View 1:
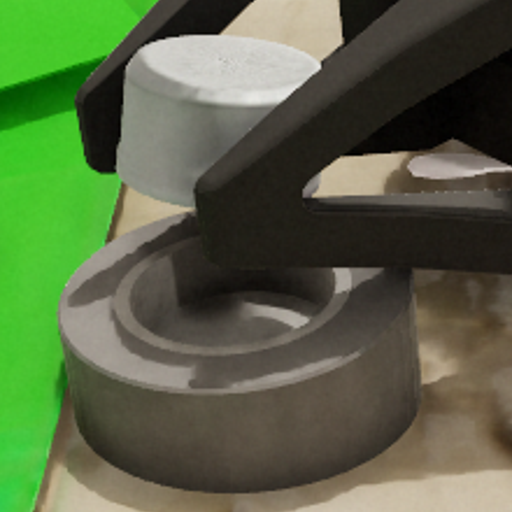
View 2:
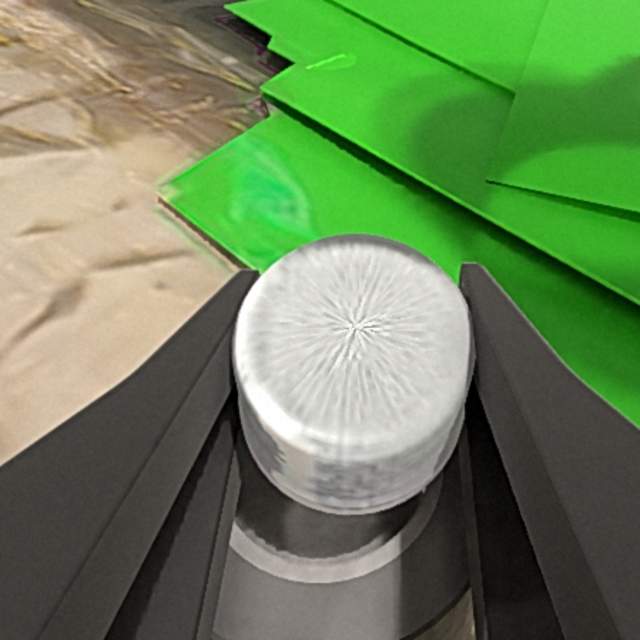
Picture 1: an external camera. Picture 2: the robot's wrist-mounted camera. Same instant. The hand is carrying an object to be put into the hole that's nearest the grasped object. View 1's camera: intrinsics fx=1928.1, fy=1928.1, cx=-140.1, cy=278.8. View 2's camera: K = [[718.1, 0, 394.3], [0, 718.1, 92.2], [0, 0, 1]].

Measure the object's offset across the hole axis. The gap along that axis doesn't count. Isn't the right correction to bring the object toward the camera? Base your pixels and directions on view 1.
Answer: Yes

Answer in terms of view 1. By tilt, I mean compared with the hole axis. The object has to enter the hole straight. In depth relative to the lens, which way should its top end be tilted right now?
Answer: Toward the lens

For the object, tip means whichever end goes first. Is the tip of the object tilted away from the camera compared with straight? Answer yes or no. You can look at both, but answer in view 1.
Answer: no

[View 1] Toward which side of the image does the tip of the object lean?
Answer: Left

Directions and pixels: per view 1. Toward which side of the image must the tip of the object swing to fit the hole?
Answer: Right
